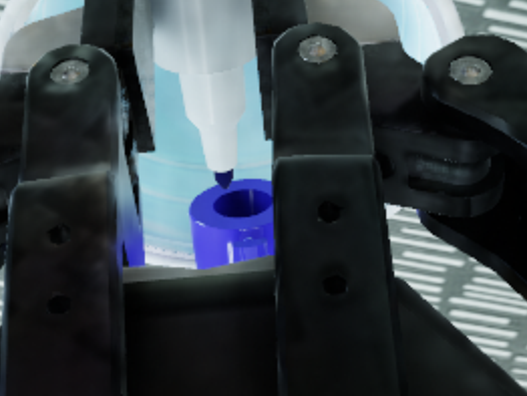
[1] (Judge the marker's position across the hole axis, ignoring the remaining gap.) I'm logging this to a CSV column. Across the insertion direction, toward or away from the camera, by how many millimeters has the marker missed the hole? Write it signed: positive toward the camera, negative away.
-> 4.9

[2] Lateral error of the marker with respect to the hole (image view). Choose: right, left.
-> Left

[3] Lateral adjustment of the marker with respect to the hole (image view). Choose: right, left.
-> Right

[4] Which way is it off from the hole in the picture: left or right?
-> Left

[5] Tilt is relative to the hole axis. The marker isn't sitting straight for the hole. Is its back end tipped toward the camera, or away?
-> Toward
